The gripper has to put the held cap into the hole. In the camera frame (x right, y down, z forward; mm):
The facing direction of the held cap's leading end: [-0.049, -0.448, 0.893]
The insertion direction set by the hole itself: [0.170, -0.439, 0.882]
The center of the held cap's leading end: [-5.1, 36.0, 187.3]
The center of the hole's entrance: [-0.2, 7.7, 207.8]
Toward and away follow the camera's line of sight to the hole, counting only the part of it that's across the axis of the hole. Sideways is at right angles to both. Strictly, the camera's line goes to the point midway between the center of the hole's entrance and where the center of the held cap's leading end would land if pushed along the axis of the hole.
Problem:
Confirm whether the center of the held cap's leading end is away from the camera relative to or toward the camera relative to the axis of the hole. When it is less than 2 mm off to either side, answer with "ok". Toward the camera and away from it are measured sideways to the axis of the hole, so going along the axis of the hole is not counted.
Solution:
away

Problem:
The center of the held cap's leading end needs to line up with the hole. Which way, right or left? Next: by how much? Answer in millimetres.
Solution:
4.9 mm left

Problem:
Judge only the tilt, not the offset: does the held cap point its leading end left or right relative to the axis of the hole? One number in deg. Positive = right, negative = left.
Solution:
-12.1
